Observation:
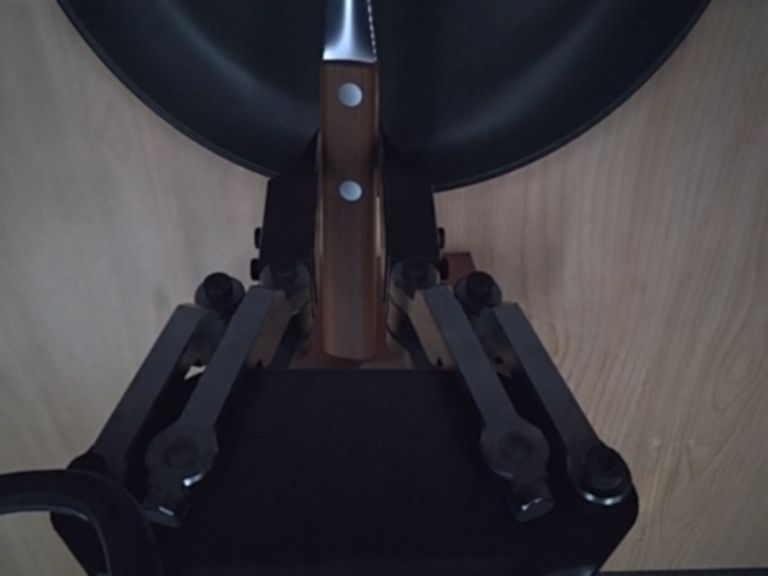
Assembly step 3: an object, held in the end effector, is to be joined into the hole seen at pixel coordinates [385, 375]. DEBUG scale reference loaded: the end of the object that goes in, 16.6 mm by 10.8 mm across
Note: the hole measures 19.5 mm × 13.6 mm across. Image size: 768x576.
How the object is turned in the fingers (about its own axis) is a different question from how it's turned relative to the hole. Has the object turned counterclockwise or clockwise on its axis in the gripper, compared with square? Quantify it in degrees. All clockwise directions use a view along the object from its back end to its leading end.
clockwise, 13°
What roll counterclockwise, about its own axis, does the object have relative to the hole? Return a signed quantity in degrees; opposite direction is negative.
-17
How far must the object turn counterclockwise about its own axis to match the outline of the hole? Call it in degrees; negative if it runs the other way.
17
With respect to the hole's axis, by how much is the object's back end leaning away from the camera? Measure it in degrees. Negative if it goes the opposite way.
0
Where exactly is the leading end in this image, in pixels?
(350, 349)
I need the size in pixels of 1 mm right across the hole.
2.9
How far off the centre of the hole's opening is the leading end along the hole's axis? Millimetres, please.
11.9 mm
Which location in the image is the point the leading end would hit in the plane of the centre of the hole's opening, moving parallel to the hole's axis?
(350, 374)
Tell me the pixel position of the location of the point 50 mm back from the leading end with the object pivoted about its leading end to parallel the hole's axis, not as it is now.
(349, 221)
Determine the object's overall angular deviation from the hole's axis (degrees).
0°
